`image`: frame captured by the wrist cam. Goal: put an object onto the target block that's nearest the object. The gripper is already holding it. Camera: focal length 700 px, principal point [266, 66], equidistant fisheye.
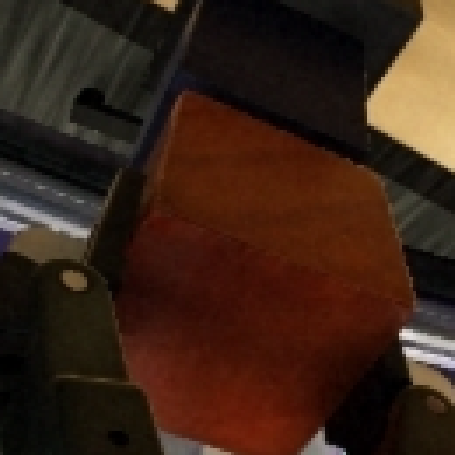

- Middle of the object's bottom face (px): [237, 215]
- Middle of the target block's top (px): [232, 180]
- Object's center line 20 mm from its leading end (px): [234, 265]
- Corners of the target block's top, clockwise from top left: [177, 68], [369, 153], [277, 268], [112, 202]
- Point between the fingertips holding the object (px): [235, 250]
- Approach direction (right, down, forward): [0.10, -0.55, 0.83]
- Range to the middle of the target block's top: 17.4 cm
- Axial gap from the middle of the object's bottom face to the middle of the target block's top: 10.6 mm
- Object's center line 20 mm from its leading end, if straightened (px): [225, 280]
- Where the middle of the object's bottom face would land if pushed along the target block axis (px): [242, 185]
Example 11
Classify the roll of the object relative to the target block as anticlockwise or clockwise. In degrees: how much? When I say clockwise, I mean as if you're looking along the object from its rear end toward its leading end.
0°
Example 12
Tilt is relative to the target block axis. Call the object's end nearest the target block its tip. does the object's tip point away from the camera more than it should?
yes
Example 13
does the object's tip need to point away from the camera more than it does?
no
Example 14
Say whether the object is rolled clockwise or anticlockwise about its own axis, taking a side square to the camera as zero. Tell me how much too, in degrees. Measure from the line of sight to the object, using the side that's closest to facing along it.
23° clockwise
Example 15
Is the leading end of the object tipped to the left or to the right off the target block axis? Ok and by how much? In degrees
4° left
